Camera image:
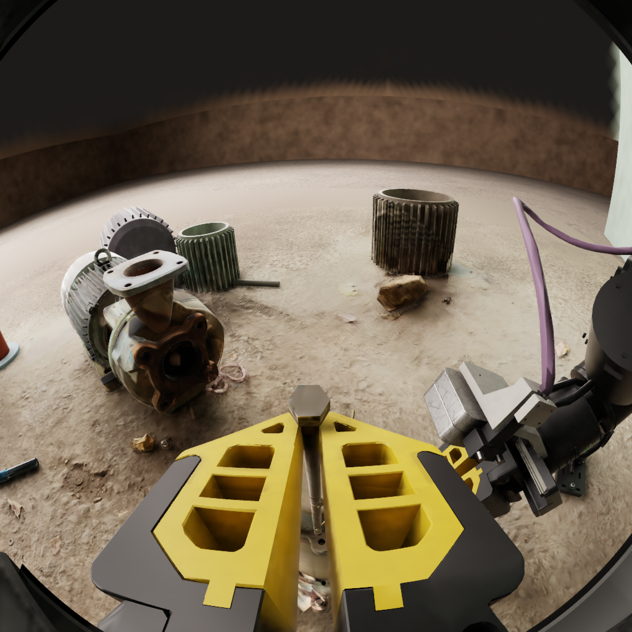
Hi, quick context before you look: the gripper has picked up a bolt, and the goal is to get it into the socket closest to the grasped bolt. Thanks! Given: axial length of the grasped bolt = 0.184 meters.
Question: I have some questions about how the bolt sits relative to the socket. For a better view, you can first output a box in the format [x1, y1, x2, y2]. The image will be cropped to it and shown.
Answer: [270, 460, 370, 560]
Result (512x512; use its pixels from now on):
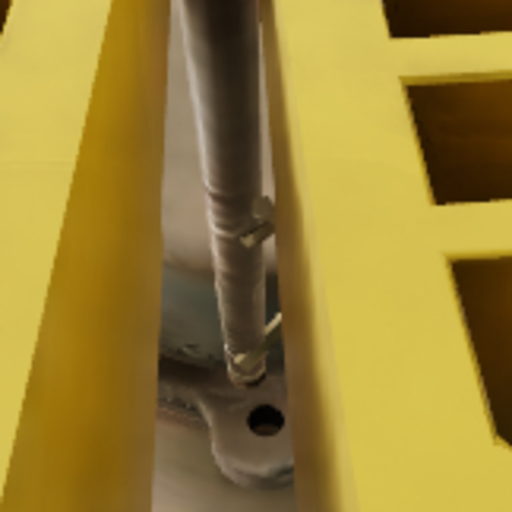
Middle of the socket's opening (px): (265, 420)
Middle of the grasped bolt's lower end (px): (247, 373)
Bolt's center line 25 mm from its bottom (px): (244, 341)
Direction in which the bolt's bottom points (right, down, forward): [0.02, 0.75, 0.67]
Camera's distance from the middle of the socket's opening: 29.0 cm
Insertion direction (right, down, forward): [0.03, 0.86, 0.51]
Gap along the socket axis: 34.9 mm
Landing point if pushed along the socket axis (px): (253, 445)
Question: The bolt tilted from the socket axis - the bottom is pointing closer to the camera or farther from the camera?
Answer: Farther
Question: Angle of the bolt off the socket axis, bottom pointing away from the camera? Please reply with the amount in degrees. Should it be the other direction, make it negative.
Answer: 11
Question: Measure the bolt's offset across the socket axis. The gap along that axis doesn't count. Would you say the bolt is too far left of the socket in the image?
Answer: Yes
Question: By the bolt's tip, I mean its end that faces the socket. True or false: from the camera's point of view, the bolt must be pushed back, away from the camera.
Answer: True
